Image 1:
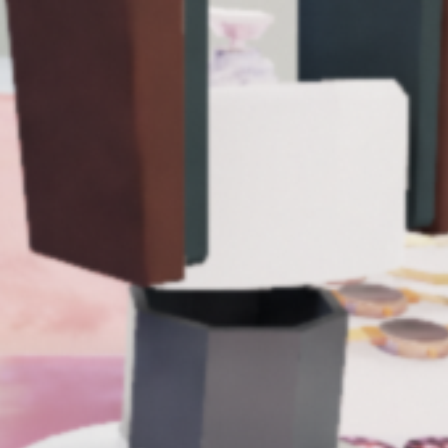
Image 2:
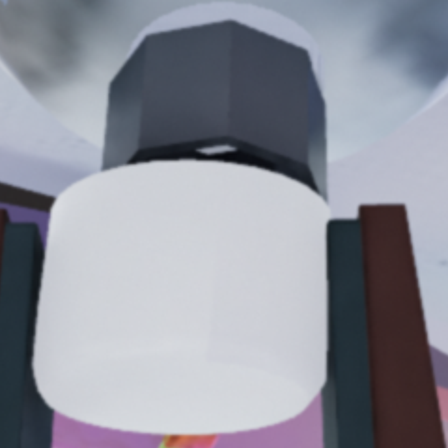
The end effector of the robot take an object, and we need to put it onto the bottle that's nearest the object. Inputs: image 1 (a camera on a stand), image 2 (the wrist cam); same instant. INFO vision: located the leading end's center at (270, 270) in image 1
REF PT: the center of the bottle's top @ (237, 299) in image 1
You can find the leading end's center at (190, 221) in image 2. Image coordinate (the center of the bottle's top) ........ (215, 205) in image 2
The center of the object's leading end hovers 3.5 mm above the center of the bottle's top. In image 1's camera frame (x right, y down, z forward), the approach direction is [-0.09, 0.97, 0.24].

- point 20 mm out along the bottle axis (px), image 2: (209, 378)
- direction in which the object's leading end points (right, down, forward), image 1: [0.06, 0.99, 0.11]
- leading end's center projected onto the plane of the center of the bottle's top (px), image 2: (191, 193)
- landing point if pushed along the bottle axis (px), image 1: (267, 302)
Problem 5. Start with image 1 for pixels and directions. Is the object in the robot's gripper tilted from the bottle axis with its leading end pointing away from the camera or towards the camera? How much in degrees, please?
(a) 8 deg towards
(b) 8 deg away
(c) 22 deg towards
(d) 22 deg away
a
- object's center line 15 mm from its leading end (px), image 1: (260, 124)
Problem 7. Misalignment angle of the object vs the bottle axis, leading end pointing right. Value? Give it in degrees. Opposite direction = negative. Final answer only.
8
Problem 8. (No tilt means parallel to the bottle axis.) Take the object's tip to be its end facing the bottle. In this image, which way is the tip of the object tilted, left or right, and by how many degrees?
Right, 8 degrees
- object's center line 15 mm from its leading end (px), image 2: (187, 365)
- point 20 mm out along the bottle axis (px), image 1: (250, 108)
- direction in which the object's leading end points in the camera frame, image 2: [0.02, -0.92, 0.39]
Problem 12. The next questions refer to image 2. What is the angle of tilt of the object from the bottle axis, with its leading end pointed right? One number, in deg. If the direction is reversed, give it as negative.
-1
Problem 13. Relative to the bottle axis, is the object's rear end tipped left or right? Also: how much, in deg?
right, 1 deg
